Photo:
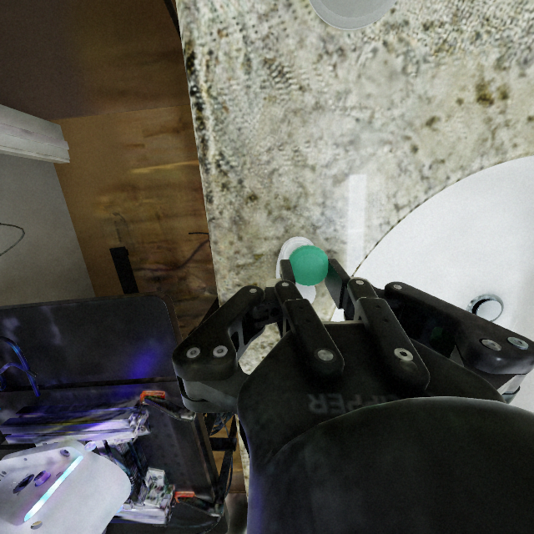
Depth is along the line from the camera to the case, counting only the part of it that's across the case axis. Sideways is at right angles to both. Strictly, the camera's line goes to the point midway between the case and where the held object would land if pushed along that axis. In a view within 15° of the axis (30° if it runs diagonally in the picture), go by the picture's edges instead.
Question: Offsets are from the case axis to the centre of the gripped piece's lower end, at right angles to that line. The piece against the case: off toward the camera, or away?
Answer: away
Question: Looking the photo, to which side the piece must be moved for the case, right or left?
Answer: Left
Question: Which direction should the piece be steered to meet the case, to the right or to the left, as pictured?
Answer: It should be steered to the left.
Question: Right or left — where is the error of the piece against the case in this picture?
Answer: Right
